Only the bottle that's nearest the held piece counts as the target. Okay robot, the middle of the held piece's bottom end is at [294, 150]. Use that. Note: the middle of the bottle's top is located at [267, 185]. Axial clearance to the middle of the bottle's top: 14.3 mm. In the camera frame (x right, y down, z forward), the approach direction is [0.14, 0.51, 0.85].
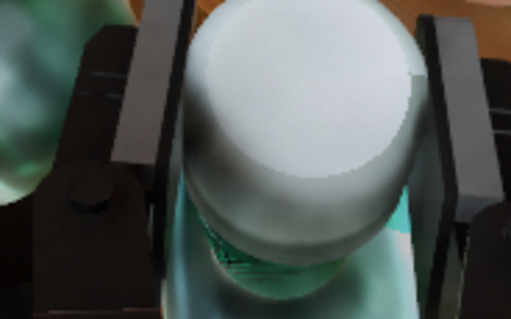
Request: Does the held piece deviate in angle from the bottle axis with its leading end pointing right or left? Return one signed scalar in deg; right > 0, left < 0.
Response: -10

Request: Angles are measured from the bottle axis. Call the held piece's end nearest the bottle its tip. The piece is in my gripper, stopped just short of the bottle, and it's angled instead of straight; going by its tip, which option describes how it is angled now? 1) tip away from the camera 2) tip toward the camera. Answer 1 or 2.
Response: 2

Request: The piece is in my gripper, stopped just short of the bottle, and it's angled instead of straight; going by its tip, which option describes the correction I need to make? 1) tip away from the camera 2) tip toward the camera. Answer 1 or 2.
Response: 1

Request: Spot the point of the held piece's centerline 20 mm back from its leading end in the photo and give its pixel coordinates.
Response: [305, 91]

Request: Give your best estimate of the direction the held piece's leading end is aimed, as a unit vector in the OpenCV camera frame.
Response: [-0.02, 0.58, 0.81]

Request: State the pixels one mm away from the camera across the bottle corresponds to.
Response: 6.9

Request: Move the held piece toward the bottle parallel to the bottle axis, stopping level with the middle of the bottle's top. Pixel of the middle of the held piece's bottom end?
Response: [302, 180]

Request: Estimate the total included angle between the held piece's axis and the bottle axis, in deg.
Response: 10°
